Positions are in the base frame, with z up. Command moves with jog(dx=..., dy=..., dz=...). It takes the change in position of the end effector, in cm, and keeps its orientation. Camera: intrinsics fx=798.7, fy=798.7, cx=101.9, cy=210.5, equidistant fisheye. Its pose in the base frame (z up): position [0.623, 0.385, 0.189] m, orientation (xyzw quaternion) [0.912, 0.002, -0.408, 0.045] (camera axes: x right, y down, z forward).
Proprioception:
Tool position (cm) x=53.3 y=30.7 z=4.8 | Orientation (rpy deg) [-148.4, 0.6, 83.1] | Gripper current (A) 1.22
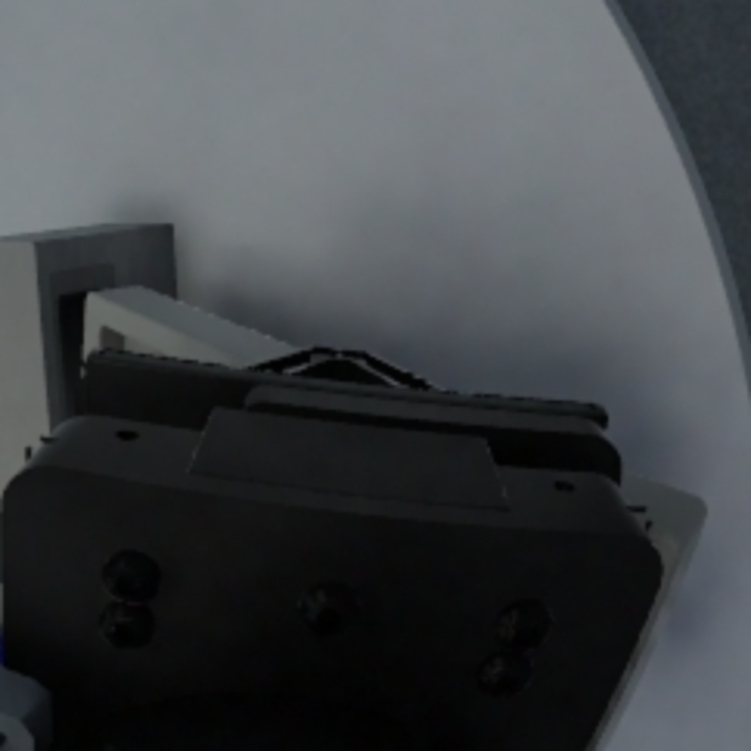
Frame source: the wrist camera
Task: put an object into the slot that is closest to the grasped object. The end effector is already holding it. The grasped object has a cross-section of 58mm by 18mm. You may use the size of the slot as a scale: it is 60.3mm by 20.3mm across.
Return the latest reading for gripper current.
1.22 A
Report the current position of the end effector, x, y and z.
x=53.3 y=30.7 z=4.8
